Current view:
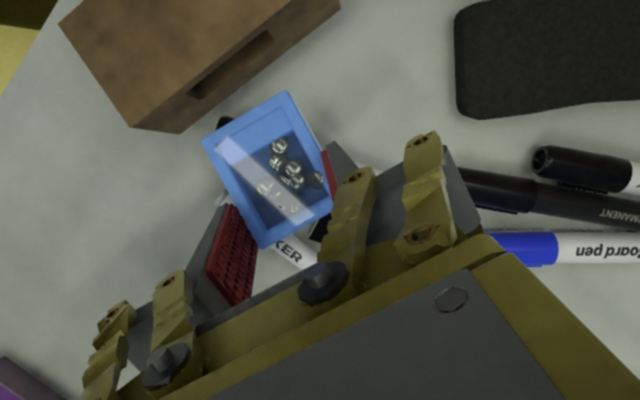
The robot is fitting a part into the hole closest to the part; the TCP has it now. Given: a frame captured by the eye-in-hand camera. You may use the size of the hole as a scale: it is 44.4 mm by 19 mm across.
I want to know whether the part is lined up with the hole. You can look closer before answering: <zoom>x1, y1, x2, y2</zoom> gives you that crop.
<zoom>60, 0, 380, 320</zoom>
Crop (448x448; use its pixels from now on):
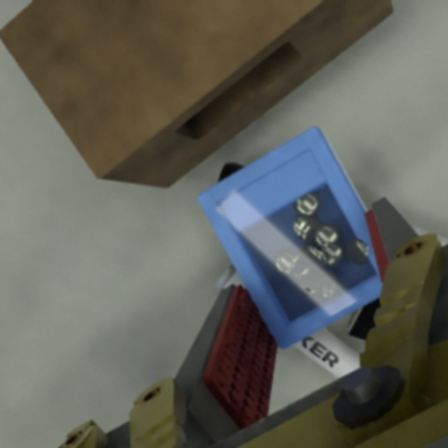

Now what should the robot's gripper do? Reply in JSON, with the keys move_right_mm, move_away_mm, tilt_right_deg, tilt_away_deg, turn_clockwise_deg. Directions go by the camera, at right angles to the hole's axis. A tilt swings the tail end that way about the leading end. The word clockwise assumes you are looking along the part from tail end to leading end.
{"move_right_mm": 7.0, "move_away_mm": 0.5, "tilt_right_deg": 6, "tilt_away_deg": 1, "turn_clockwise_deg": -3}

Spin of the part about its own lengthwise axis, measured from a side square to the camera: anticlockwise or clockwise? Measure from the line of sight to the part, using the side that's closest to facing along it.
anticlockwise

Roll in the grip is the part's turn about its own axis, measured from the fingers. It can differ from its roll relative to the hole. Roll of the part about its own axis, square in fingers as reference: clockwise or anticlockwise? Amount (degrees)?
1.1° clockwise

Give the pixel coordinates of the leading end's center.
(261, 163)

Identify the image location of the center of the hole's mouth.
(240, 93)

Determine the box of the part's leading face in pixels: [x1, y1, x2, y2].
[193, 122, 325, 200]

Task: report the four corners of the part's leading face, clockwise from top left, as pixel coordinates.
(193, 195), (315, 122), (325, 134), (213, 200)

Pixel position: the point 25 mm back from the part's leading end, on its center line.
(300, 233)

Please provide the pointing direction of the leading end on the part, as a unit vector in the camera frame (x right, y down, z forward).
[-0.48, -0.88, 0.02]

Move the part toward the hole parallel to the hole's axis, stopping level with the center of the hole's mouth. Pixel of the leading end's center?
(221, 106)

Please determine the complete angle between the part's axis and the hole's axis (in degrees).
6.1
